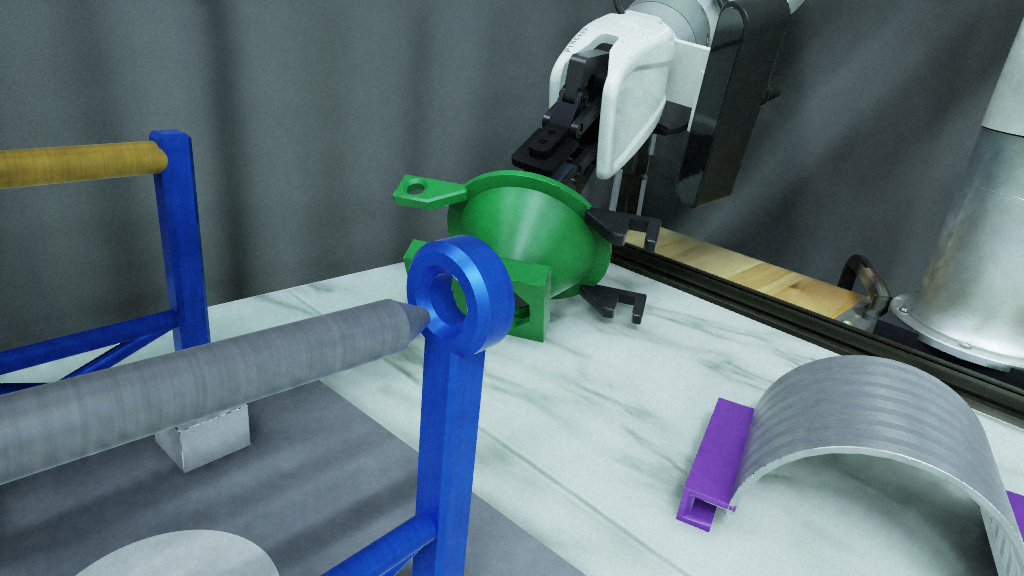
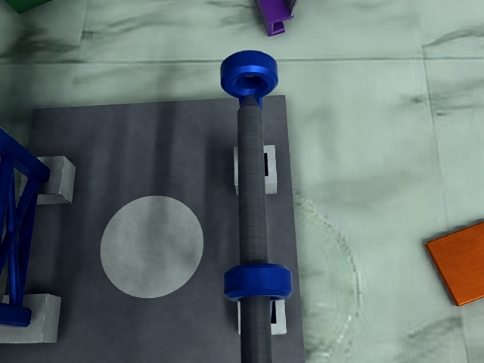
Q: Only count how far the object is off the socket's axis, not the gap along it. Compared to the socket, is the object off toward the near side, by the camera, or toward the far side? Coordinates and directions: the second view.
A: Toward the far side, 3 mm.

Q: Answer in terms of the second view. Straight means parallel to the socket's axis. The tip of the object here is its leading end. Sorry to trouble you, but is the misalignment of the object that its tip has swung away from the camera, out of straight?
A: Yes

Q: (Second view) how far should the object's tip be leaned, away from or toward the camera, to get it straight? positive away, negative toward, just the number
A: -3°
